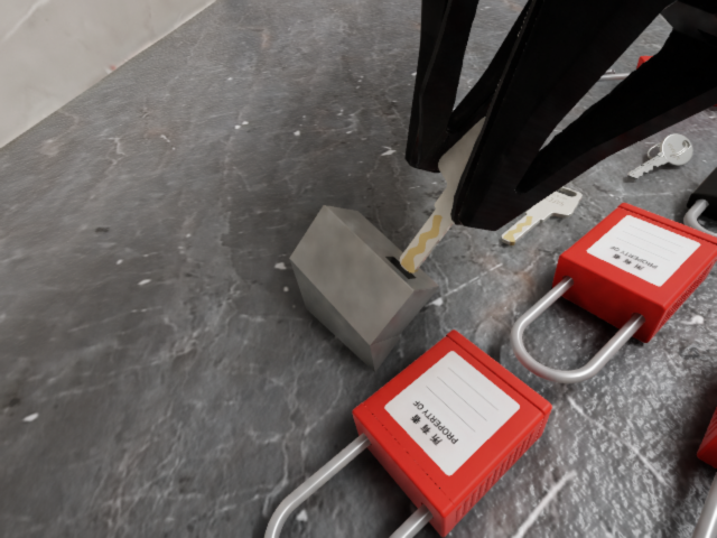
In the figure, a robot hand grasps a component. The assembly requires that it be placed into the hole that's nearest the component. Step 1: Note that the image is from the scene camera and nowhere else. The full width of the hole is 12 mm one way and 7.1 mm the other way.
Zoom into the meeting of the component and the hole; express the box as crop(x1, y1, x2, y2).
crop(370, 190, 500, 320)
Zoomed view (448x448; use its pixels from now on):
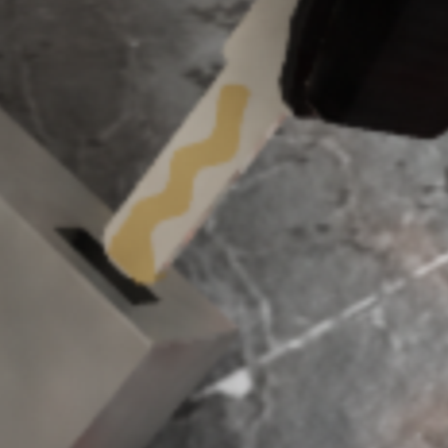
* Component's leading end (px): [124, 268]
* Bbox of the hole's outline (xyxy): [50, 226, 162, 305]
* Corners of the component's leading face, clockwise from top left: [94, 245], [106, 242], [155, 291], [143, 294]
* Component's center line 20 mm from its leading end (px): [246, 109]
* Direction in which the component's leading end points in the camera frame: [-0.50, 0.72, 0.48]
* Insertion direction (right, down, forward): [-0.55, 0.76, 0.36]
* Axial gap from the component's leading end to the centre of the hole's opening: 3 mm
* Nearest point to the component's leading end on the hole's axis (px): [122, 243]
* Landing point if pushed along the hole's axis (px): [107, 290]
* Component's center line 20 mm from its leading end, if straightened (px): [252, 104]
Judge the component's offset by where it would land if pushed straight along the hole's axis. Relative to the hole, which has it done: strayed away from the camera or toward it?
toward
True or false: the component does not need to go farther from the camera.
False
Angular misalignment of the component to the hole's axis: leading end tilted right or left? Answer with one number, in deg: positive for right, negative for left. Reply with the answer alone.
1
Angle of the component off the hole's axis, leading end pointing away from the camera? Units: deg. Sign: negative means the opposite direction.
8
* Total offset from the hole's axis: 7 mm
